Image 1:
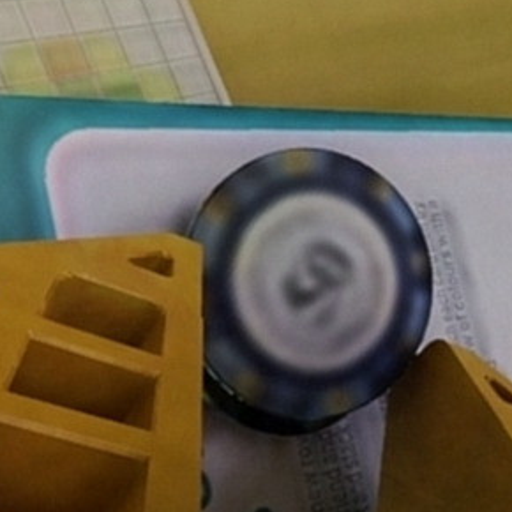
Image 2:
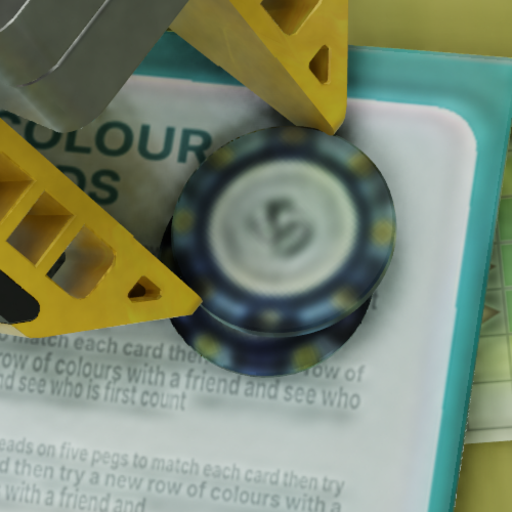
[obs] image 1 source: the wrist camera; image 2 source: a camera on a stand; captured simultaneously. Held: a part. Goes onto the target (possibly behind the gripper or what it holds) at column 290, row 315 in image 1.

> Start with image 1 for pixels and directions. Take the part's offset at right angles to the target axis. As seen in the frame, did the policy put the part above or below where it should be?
Above

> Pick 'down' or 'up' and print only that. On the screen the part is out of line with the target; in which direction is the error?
up

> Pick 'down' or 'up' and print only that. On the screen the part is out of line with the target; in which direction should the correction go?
down

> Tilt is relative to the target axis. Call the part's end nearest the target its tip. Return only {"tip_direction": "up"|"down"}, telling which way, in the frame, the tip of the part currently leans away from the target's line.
{"tip_direction": "up"}

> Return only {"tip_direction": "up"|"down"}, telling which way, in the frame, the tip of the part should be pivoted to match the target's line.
{"tip_direction": "down"}

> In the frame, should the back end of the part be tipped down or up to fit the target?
up

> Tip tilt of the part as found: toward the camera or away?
As found, the tip is tilted 12° away from the camera.

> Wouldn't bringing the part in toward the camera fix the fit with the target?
No
